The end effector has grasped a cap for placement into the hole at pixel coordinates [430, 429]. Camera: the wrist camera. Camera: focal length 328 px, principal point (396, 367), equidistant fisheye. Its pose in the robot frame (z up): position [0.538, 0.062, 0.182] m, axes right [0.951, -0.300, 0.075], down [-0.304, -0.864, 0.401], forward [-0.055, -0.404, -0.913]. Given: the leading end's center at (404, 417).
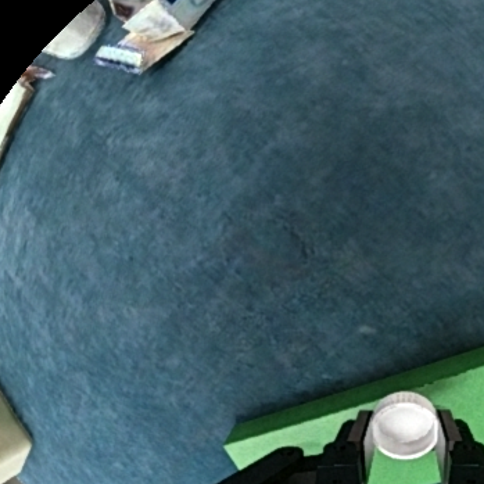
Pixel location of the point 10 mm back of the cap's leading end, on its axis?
(404, 428)
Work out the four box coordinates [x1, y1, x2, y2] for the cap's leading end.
[374, 390, 435, 441]
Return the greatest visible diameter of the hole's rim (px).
56
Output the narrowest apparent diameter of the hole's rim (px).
45
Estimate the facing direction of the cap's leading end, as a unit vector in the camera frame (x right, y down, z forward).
[0.02, -0.42, 0.91]
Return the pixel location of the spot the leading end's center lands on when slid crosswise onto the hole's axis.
(436, 449)
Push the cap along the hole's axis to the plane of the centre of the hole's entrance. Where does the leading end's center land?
(401, 397)
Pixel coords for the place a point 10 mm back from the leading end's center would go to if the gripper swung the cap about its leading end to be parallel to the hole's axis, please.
(407, 428)
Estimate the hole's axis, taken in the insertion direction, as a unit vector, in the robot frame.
[0.00, 0.00, -1.00]
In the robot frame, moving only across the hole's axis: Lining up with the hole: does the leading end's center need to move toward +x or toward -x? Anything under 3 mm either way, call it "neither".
+x
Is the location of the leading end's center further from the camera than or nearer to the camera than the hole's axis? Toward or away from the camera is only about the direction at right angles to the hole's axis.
Nearer
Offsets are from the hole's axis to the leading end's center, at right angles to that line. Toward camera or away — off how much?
26 mm toward the camera.
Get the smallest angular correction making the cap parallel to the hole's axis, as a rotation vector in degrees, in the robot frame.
[1, 6, 0]
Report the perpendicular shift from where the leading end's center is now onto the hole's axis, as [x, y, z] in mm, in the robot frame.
[10.2, -26.4, 0.0]
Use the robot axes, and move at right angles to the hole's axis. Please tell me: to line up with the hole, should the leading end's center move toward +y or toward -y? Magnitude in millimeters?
26 mm -y
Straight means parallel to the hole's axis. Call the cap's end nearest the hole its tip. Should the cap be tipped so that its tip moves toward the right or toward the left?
Its tip should move toward the left.
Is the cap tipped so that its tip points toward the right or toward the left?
Its tip points toward the right.
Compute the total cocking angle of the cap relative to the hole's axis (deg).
5.8
